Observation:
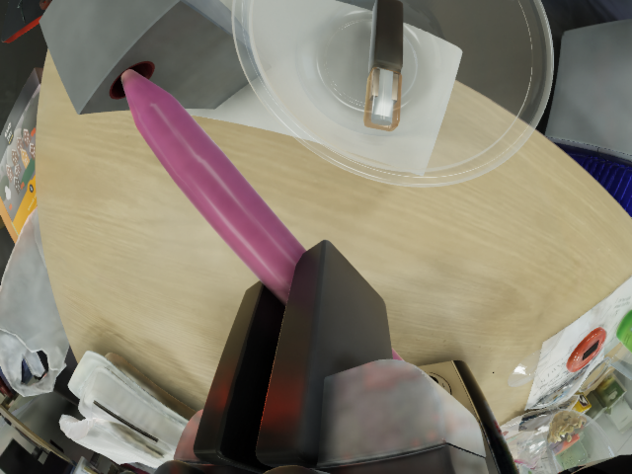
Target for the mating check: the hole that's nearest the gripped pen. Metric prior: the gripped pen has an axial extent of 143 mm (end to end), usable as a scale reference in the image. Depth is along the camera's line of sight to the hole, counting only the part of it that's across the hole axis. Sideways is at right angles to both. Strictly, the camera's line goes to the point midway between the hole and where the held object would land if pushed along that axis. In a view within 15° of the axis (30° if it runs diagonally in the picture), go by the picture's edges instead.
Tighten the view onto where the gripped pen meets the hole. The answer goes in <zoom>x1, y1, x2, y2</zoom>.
<zoom>0, 0, 250, 250</zoom>
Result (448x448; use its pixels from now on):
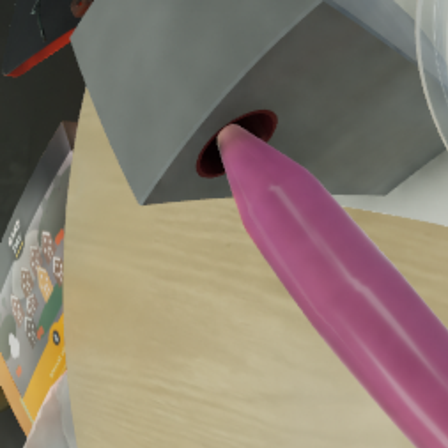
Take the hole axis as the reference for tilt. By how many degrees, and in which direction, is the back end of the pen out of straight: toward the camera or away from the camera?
6°, toward the camera
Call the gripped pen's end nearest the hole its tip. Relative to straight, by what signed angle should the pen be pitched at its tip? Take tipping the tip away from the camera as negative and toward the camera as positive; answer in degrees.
+6°
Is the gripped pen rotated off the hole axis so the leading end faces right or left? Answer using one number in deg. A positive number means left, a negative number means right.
4
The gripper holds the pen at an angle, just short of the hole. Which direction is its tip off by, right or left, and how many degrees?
Left, 4 degrees
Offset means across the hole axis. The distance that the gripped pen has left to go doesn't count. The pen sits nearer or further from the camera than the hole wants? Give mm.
Nearer, 9.4 mm.
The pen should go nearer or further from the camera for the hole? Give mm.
Further, 9.4 mm.
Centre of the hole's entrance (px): [236, 144]
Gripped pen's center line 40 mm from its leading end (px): [424, 382]
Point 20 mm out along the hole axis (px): [304, 254]
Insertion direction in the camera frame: [-0.53, -0.78, -0.32]
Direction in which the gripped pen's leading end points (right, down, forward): [-0.62, -0.75, -0.24]
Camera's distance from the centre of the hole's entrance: 7.6 cm
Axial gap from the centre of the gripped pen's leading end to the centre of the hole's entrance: 2.7 mm
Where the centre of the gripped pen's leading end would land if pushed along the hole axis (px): [217, 116]
